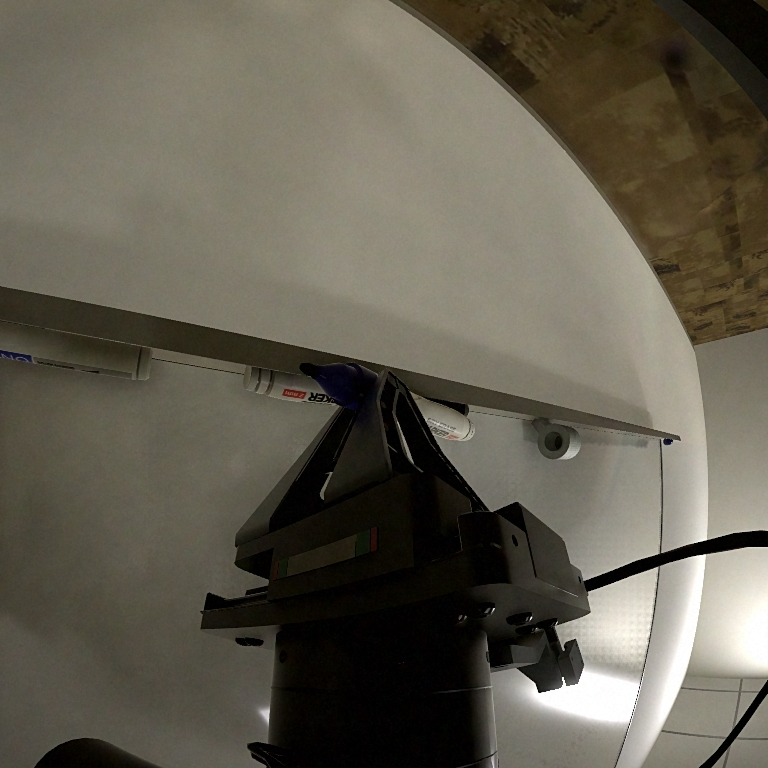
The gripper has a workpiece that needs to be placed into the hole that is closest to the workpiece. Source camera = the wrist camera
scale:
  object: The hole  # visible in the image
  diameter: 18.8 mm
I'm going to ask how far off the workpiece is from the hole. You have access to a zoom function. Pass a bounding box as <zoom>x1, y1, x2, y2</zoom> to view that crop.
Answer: <zoom>370, 280, 600, 510</zoom>
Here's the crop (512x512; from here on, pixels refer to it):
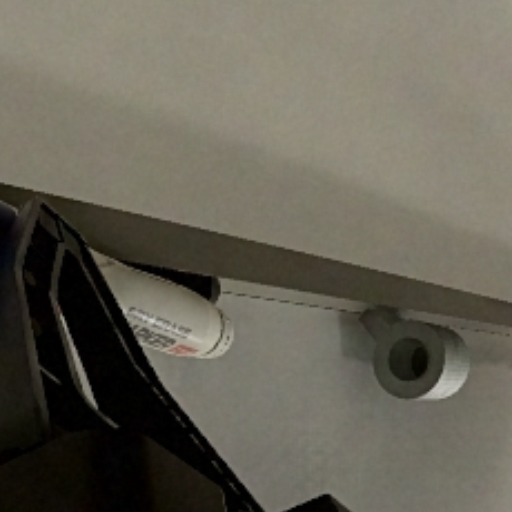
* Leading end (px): x=212, y=334
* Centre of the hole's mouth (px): x=408, y=359
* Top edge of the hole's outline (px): x=411, y=337
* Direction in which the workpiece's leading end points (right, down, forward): [0.61, 0.27, 0.75]
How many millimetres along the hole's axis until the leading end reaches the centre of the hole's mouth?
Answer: Hard to tell at this size: probably 146 to 184 mm. A closer look would settle it.
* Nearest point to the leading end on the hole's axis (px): x=212, y=334
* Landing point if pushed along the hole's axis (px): x=408, y=359
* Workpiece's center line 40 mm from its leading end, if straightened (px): x=118, y=321
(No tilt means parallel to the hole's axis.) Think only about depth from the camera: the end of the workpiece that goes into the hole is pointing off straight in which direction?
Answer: Away from the camera
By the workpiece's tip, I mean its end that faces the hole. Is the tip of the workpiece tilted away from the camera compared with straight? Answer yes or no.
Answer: yes
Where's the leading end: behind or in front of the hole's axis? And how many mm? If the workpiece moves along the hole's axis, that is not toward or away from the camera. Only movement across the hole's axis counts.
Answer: In front, 0.1 mm
